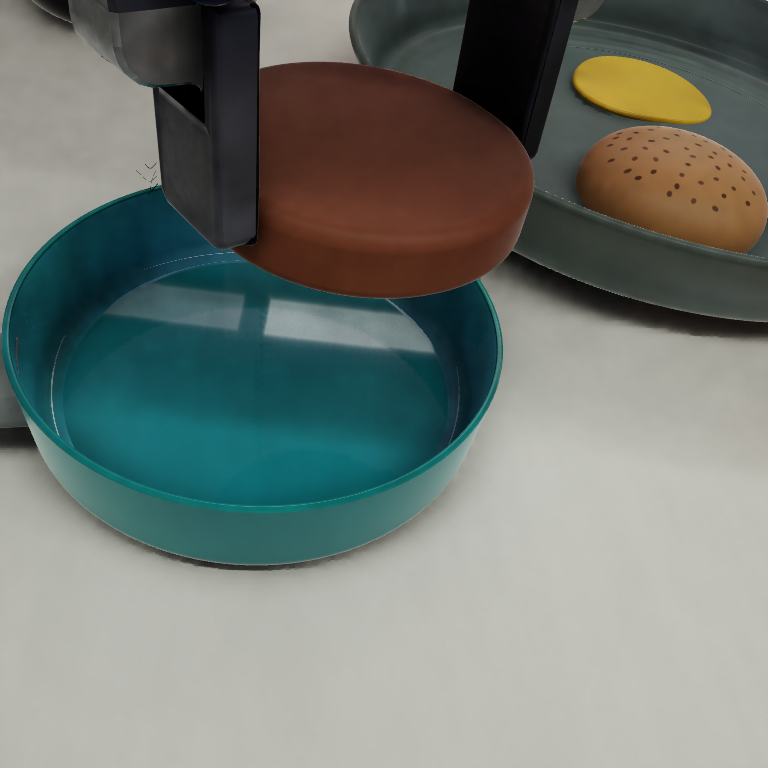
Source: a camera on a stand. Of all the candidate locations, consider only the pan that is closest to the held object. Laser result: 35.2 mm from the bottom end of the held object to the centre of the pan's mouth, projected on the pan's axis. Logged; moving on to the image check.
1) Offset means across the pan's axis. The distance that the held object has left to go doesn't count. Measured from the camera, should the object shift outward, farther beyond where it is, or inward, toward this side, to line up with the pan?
Outward

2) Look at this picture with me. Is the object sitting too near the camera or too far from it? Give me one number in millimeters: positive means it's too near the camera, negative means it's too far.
+4 mm

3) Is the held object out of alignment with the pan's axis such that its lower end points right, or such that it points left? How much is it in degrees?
0.1° left

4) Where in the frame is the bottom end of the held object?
(358, 197)

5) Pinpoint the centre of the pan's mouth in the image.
(266, 307)

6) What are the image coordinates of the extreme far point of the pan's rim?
(284, 180)

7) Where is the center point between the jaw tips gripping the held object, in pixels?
(362, 203)

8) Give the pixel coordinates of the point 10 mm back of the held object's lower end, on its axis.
(364, 152)

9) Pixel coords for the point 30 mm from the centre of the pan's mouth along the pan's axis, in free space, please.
(271, 197)

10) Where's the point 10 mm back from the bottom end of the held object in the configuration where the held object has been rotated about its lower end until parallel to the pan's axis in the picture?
(364, 152)

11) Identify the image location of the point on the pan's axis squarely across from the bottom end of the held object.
(272, 175)

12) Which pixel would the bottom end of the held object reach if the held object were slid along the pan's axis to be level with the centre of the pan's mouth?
(340, 327)

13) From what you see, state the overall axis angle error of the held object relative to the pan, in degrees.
0.4
